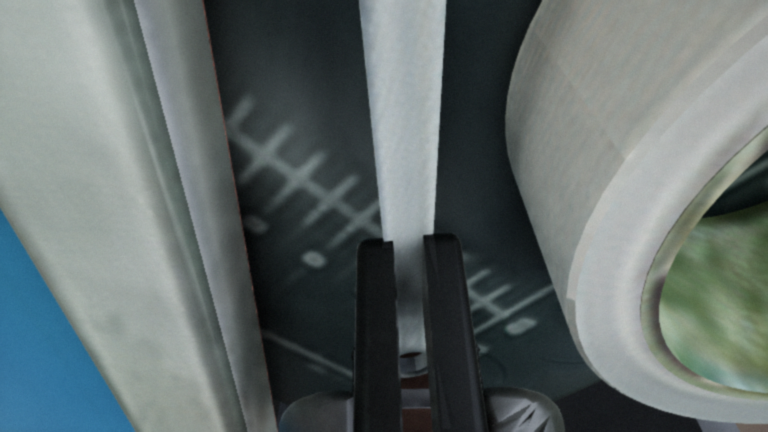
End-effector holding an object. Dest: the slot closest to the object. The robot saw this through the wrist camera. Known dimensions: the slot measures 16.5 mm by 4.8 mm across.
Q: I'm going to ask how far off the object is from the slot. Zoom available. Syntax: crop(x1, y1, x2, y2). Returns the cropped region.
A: crop(300, 202, 530, 432)
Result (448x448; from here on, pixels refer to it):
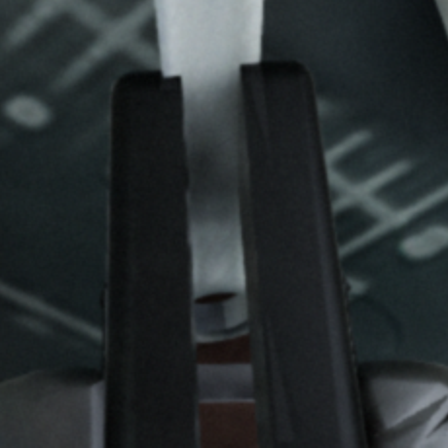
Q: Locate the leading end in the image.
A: (214, 327)
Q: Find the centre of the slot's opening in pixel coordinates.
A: (212, 382)
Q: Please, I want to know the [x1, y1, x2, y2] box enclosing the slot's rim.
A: [150, 365, 276, 401]
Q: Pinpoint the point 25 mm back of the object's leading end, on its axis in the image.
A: (211, 229)
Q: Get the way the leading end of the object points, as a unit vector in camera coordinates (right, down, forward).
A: [0.05, 0.70, 0.71]
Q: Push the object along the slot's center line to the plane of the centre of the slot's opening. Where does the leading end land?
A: (214, 337)
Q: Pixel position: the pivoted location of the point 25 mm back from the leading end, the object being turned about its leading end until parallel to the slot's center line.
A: (213, 212)
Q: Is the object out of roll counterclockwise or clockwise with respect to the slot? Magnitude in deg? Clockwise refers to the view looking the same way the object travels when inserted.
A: 6° counterclockwise
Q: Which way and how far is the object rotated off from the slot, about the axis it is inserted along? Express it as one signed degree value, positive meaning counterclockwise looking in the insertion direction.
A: +6°
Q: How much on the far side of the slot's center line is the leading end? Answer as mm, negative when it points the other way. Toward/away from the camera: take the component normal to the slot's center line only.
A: 7
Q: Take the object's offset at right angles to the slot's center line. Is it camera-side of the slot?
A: No.
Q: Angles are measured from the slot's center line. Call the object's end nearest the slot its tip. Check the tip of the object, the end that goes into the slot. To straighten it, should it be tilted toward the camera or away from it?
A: Toward the camera
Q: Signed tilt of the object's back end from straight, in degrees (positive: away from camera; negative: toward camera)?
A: -6°
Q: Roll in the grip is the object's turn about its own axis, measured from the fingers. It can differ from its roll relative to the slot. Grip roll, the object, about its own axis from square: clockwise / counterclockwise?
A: Counterclockwise
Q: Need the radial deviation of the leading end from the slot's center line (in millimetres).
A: 7
